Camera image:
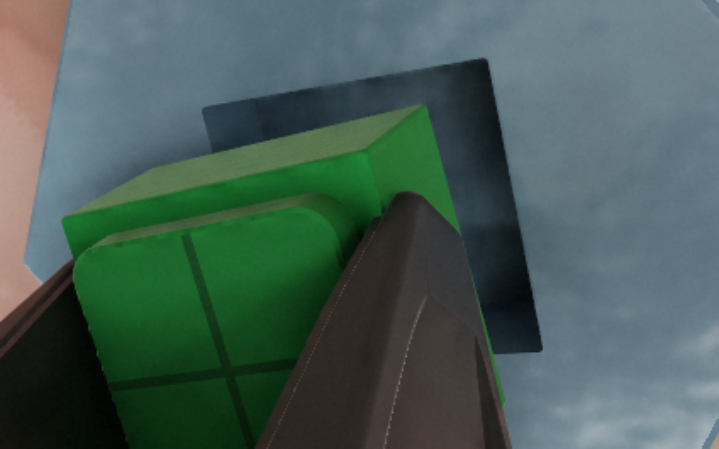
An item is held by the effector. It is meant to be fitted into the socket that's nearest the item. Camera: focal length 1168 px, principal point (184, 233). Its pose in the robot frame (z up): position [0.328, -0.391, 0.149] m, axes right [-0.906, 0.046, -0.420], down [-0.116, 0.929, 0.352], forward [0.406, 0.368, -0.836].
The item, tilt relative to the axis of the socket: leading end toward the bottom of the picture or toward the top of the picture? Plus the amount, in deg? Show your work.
Leading end at (321, 281)
20 mm back along its center line: (247, 354)
If it were straight, that would be at (250, 365)
The difference has a component of 10.3 px toward the top of the picture
At about 9.65 px/mm, that's 10.3 / 9.65 = 1.1 mm
Its rear end leans asin(1.1 / 20) = 3° that way, so its leading end points toward the bottom of the picture
=> down, 3°

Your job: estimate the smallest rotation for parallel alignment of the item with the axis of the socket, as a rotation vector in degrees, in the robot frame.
[-3, -1, 0]

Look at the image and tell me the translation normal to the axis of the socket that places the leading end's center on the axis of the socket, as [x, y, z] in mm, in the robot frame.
[-2.1, -2.9, 0.0]

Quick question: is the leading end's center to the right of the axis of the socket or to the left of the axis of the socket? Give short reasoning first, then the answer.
Leading end at (321, 281), socket at (367, 226)
Gap along the axis ≈ 9.7 mm
Pushed straight in, it lands at (349, 247)
Its miss has a component of 16.9 px to the left
Scale that way ≈ 8.77 px/mm
Offset = 16.9 / 8.77 = 1.9 mm
=> left

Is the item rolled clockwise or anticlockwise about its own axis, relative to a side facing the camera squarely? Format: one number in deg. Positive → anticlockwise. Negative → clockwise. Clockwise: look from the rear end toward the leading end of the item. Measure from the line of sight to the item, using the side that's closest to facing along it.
-32

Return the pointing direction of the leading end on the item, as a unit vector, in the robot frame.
[-0.02, 0.05, -1.00]

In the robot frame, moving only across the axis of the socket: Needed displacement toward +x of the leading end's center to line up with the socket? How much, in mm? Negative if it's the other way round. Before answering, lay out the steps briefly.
Move to the right ≈ 1.9 mm, along [-1.00, 0.05, 0.00]
Move toward the bottom of the picture ≈ -3.0 mm, along [0.05, 1.00, 0.00]
x: 1.9 × -1.0 + -3.0 × 0.05 = -2.0 mm
=> -2.0

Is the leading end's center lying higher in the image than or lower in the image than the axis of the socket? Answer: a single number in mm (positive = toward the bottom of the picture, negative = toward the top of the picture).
3.0

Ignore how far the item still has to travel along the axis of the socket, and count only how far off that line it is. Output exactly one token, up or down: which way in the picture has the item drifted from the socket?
down

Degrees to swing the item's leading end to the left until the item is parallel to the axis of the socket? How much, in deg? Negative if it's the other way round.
1

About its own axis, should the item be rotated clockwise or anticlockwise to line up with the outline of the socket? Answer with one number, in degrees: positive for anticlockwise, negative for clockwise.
-4

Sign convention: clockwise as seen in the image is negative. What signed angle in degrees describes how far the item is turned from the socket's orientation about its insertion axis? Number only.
4

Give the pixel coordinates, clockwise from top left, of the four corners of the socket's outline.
(200, 107), (487, 57), (543, 352), (268, 366)

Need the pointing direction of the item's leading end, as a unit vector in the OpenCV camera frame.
[0.44, -0.30, 0.85]

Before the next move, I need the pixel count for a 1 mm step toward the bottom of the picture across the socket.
8.3

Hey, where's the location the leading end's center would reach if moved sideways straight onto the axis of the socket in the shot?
(340, 258)
